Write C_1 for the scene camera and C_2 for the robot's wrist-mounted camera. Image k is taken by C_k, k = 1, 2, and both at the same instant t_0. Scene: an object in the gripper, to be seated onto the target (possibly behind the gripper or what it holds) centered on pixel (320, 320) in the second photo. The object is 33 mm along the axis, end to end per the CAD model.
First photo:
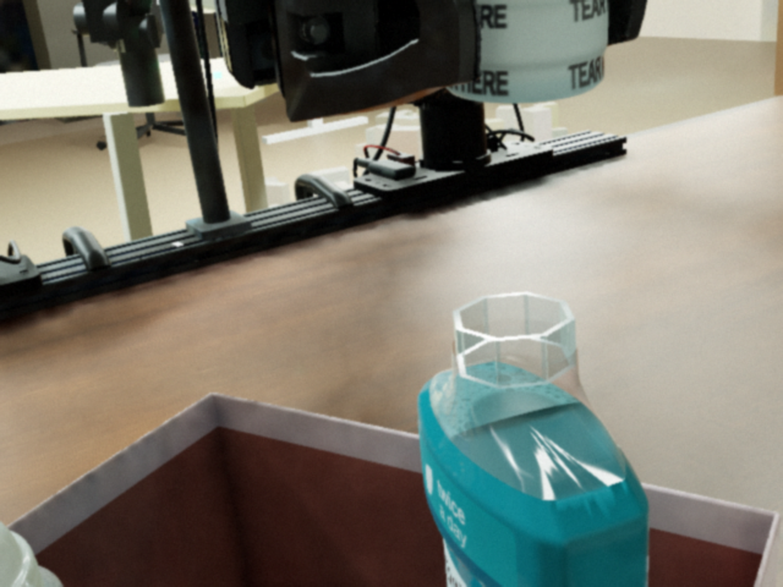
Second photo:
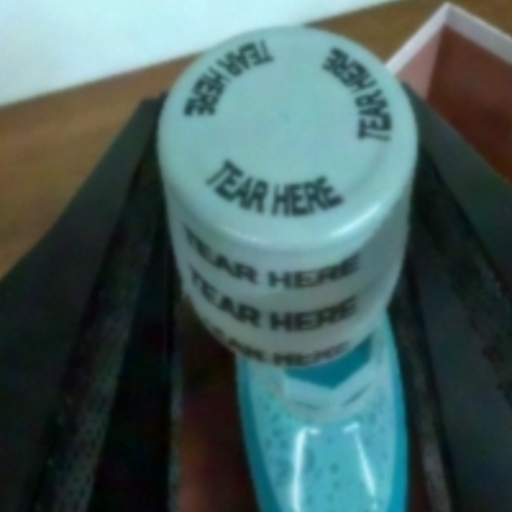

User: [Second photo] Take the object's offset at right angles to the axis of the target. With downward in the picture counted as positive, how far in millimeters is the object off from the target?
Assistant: +3.8 mm
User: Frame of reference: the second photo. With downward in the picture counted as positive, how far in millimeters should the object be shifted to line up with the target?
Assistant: -3.8 mm
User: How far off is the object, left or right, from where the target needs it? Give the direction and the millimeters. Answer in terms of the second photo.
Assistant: 6.1 mm left
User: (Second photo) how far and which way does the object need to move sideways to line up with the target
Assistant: 6.1 mm right
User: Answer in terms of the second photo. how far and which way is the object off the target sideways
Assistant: 6.1 mm left
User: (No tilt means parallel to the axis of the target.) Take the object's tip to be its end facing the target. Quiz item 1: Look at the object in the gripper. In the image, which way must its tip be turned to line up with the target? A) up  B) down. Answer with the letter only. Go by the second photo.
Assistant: A
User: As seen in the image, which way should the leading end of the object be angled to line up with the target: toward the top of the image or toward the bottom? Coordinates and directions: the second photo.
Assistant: top
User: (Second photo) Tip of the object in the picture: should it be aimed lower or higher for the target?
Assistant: higher
